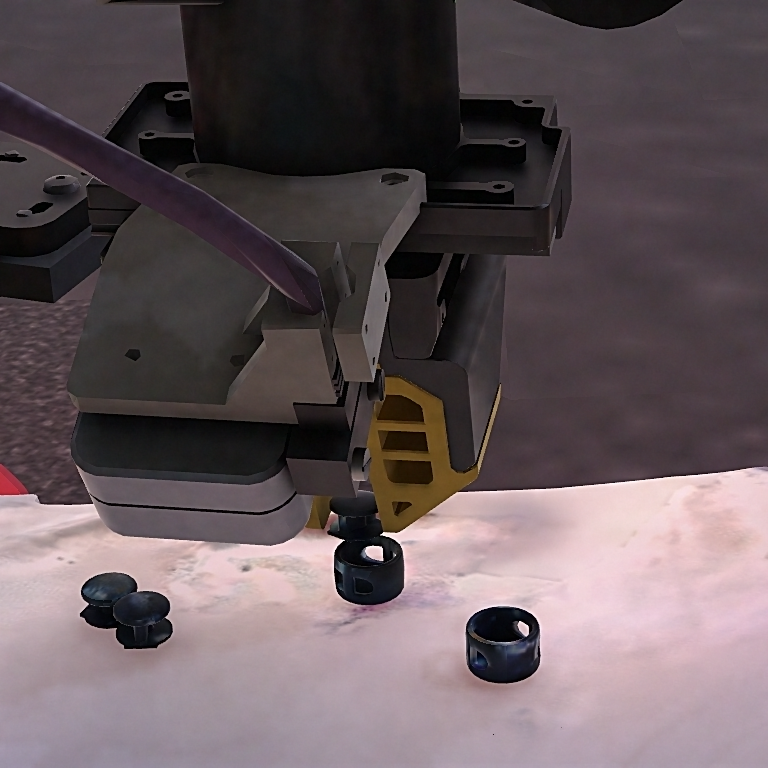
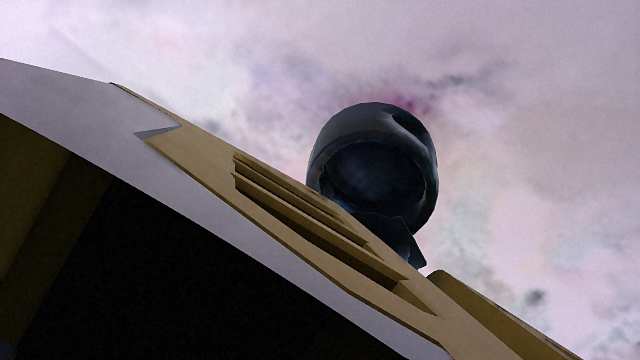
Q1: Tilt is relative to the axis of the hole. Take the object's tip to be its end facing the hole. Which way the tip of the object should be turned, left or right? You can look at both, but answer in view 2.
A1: It should be turned to the left.
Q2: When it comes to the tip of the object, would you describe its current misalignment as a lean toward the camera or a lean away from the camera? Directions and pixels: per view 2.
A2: Toward
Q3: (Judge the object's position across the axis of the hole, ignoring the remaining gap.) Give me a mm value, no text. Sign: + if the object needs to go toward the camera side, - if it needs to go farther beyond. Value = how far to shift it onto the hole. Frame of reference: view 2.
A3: 7.7
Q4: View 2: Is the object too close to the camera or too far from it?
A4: Too far
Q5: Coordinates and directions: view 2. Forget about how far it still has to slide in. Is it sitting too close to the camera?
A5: No
